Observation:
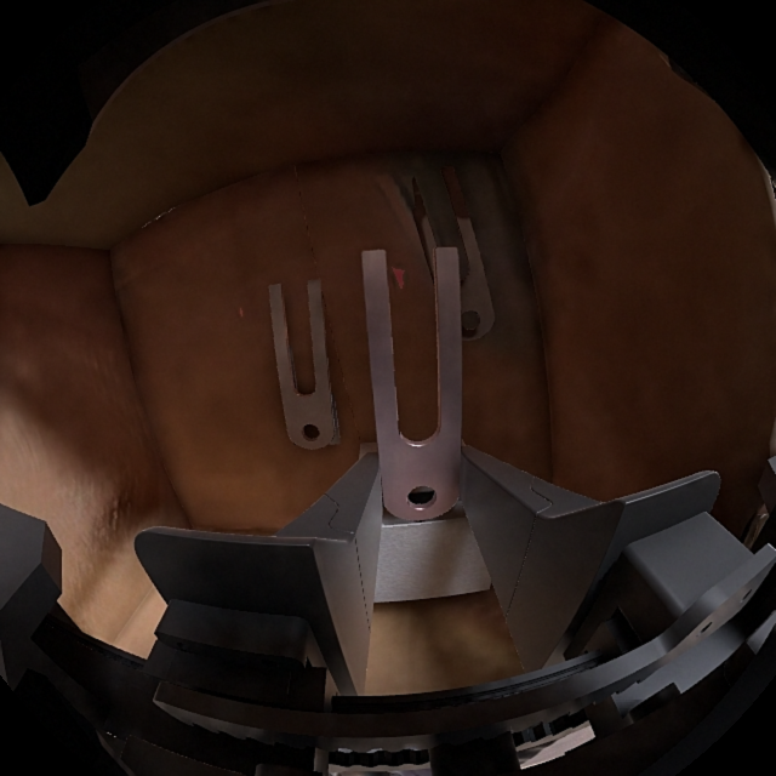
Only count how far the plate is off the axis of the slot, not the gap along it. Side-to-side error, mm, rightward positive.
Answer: 1.9 mm

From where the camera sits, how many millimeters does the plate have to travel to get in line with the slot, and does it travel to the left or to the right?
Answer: 1.9 mm, to the left

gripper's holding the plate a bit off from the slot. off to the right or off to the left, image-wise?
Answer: to the right

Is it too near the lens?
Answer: Yes

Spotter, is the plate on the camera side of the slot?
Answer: Yes

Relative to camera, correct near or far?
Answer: Far
